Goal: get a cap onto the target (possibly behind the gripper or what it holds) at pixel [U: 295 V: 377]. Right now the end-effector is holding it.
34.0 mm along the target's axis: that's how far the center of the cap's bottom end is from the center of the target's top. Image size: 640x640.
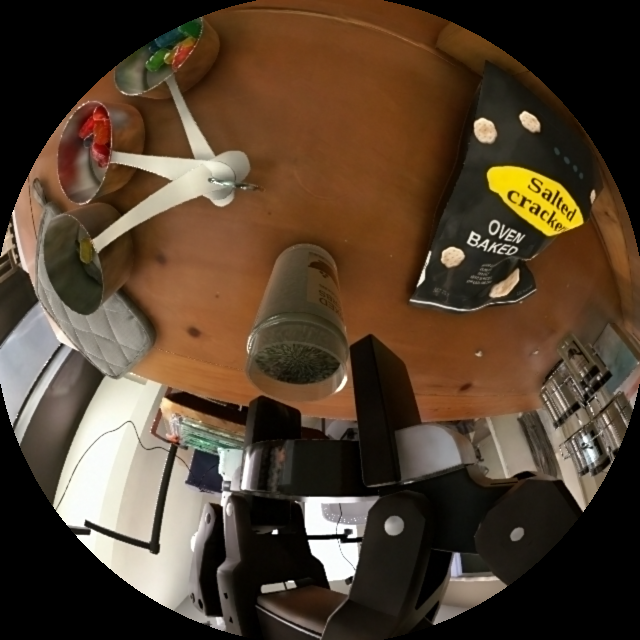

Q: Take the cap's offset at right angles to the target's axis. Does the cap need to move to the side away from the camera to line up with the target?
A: Yes
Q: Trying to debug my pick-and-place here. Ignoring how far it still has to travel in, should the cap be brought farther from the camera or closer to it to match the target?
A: Farther
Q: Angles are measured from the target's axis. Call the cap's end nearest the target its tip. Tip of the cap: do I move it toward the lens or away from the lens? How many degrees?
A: Away from the lens, 3°
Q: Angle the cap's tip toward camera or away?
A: away
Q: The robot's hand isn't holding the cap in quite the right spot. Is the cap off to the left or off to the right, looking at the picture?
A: It's off to the right.
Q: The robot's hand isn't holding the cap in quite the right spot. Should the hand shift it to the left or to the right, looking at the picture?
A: It should shift it to the left.
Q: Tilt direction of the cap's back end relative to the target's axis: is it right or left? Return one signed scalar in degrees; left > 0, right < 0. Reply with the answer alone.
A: +2
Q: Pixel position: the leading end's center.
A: (322, 460)
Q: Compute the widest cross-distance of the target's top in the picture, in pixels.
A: 102 px
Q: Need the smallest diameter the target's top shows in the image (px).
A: 61 px
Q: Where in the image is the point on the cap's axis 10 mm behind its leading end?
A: (321, 493)
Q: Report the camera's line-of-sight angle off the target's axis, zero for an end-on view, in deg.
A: 54°
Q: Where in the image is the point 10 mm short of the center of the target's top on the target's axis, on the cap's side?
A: (293, 399)
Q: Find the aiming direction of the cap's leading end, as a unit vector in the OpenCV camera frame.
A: [0.03, -0.67, 0.75]
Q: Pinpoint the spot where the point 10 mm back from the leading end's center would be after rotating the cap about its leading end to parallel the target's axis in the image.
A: (323, 493)
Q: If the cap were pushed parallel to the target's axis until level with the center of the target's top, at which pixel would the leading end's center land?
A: (321, 371)
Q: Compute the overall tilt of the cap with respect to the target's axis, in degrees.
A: 4°
